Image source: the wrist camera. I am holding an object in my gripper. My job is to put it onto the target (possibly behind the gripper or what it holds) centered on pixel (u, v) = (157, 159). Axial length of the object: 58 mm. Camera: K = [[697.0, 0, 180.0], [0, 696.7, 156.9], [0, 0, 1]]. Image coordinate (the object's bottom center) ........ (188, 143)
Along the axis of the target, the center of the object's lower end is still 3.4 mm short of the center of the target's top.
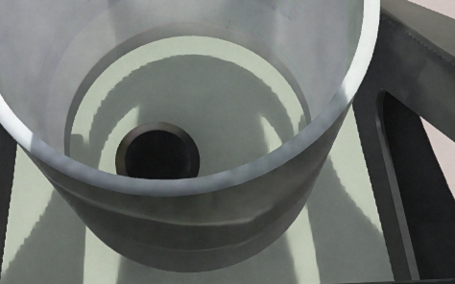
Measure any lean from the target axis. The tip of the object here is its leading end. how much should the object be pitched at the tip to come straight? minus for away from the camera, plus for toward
+2°

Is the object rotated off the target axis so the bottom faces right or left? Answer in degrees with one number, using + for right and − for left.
6

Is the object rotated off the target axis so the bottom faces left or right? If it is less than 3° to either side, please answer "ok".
Right

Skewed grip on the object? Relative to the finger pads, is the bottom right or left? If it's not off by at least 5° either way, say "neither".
neither

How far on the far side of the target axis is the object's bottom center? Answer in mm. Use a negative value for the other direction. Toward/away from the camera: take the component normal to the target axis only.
3.1

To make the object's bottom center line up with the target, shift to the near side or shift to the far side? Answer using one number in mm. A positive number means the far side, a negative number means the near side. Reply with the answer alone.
-3.1

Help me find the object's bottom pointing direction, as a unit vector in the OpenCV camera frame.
[0.06, 0.31, 0.95]

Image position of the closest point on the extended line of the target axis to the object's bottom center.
(157, 154)

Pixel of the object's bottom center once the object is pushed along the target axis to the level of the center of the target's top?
(187, 149)

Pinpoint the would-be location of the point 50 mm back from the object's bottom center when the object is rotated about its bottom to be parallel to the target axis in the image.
(207, 19)
